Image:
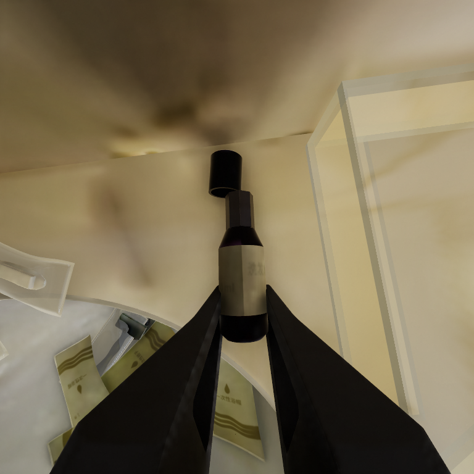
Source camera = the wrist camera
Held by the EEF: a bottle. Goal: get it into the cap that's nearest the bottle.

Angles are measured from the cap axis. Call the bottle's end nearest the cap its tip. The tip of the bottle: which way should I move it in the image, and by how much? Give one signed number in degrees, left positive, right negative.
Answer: -3°

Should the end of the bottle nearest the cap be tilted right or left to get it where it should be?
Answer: right

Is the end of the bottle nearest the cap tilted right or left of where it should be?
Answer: left

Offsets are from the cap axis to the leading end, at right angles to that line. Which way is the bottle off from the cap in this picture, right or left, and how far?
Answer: Right, 8.8 mm

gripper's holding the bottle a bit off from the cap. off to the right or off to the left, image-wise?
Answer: to the right

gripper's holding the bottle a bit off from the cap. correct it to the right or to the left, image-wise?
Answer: to the left

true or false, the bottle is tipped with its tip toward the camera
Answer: false

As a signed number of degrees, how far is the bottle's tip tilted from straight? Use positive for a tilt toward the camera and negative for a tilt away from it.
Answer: -6°

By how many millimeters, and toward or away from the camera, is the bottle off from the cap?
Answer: 7.8 mm toward the camera.

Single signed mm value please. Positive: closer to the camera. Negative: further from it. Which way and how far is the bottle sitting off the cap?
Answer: 7.8
